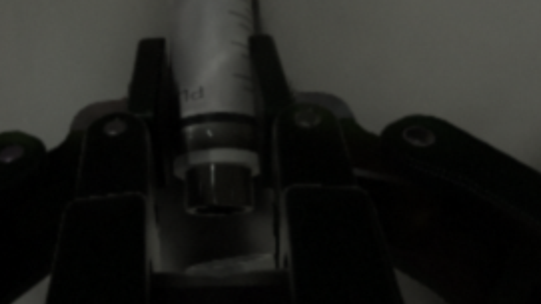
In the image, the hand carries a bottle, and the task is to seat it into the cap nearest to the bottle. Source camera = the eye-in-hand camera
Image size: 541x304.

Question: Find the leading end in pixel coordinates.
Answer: [219, 210]
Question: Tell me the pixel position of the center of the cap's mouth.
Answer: [229, 261]
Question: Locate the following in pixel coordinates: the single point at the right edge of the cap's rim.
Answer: [265, 256]
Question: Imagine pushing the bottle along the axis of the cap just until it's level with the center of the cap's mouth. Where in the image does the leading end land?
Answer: [229, 265]
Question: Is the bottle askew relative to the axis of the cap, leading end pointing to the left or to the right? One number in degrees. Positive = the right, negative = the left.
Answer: -7
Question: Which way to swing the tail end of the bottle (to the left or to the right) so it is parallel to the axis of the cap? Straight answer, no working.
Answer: left
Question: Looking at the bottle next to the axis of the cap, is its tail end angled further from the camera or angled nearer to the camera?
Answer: further
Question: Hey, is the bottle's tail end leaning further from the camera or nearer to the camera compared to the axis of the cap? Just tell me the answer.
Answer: further
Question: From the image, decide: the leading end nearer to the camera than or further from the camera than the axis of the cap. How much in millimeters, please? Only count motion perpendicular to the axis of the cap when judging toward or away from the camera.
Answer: Hard to tell from this view: probably between 20.0 mm nearer and 2.0 mm further. I'd look again from closer, or from another side.
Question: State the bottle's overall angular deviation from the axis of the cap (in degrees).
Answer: 10
